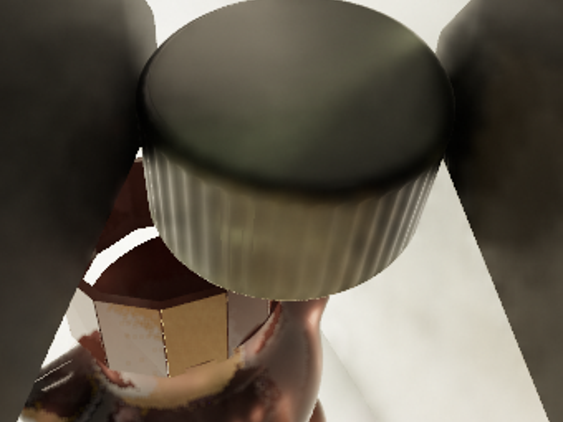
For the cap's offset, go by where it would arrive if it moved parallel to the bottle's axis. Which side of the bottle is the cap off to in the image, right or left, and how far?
Right, 17.7 mm
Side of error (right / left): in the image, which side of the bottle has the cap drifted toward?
Right
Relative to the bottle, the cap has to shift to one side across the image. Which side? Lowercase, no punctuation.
left
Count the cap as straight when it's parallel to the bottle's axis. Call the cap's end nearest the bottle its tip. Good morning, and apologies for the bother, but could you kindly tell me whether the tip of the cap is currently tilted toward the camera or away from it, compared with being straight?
Away
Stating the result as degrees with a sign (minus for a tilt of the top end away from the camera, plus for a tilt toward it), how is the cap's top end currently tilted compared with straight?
+11.0°
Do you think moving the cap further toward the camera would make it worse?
Yes
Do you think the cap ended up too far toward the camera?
Yes
